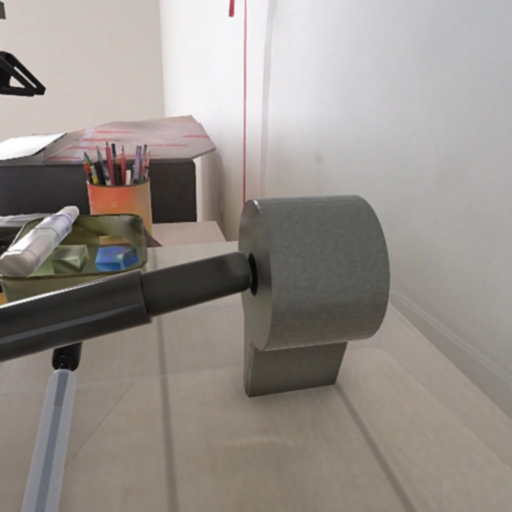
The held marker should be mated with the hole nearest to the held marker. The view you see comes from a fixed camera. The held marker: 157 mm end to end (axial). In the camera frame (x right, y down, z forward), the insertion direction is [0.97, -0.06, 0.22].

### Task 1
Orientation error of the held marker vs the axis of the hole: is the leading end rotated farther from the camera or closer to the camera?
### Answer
Closer
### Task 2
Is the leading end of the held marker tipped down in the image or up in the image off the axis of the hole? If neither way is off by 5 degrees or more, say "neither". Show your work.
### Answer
Leading end at (249, 268)
50 mm back along its center line: (85, 311)
If it were straight, that would be at (78, 280)
The difference has a component of 31.5 px down in the image
At about 3.47 px/mm, that's 31.5 / 3.47 = 9.1 mm
Its rear end leans asin(9.1 / 50) = 10° that way, so its leading end points up in the image
Answer: Up
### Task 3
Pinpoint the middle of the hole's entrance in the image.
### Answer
(252, 274)
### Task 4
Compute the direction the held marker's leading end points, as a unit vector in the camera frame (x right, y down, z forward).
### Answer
[0.96, -0.25, 0.16]
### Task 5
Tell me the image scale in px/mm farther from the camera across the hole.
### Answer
0.7
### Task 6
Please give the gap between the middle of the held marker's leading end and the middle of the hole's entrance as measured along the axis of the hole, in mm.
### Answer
1.5 mm
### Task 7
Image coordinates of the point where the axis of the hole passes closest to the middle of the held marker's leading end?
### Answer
(247, 274)
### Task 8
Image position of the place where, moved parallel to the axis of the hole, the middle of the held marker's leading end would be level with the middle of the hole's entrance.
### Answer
(254, 268)
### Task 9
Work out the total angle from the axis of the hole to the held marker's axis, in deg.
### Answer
11 degrees
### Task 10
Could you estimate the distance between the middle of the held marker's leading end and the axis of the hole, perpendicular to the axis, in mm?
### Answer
3.6 mm
